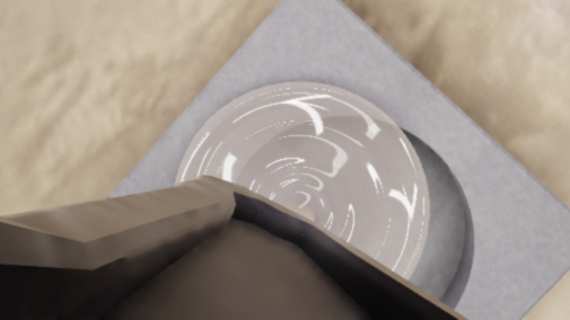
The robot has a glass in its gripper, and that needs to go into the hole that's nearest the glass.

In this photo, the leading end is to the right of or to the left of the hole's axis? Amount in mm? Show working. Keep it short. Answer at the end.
Leading end at (300, 208), hole at (345, 243)
Gap along the axis ≈ 3.0 mm
Pushed straight in, it lands at (301, 206)
Its miss has a component of 43.9 px to the left
Scale that way ≈ 3.58 px/mm
Offset = 43.9 / 3.58 = 12.3 mm
Answer: 12.3 mm left

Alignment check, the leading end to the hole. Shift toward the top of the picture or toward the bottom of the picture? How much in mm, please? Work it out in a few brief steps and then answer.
Leading end at (300, 208), hole at (345, 243)
Gap along the axis ≈ 3.0 mm
Pushed straight in, it lands at (301, 206)
Its miss has a component of 36.2 px toward the top of the picture
Scale that way ≈ 3.52 px/mm
Offset = 36.2 / 3.52 = 10.3 mm
Answer: 10.3 mm down
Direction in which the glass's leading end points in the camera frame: [0.06, -0.09, 0.99]
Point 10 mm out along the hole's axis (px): (345, 252)
